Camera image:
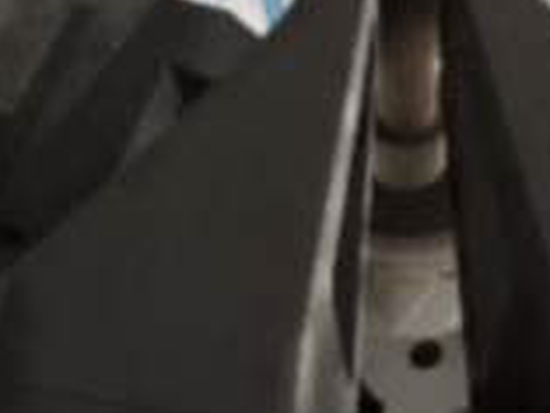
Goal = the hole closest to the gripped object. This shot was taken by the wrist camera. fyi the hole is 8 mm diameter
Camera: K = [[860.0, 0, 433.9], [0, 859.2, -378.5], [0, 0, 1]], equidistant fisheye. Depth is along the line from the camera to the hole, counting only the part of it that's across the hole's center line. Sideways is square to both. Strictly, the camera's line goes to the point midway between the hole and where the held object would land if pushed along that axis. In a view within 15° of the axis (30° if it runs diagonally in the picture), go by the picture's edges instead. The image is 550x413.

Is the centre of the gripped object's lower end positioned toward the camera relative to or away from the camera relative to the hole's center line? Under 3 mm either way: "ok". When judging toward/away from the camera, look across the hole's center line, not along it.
Away
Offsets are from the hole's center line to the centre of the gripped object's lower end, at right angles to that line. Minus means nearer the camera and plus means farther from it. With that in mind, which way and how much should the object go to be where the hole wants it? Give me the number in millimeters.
-4.8 mm
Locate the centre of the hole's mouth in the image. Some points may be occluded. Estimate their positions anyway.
[424, 352]
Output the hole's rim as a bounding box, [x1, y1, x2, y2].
[405, 336, 442, 368]
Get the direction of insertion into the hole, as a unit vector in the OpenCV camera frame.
[0.12, 0.87, 0.47]
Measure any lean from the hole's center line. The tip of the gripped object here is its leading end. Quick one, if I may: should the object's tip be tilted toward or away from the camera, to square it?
Away
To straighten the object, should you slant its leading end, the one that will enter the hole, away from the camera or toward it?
away
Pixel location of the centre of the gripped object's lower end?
[404, 326]
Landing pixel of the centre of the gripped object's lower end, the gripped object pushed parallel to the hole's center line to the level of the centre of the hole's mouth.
[412, 336]
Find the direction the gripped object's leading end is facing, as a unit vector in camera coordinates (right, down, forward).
[-0.03, 0.95, 0.30]
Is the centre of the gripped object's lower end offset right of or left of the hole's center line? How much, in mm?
Left, 0.2 mm
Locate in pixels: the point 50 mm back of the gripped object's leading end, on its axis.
[405, 209]
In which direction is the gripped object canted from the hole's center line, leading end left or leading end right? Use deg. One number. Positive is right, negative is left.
-13
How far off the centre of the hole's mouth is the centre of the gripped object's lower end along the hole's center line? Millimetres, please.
Hard to tell when looking along the axis: about 0 to 17 mm. A look from the side would settle it.
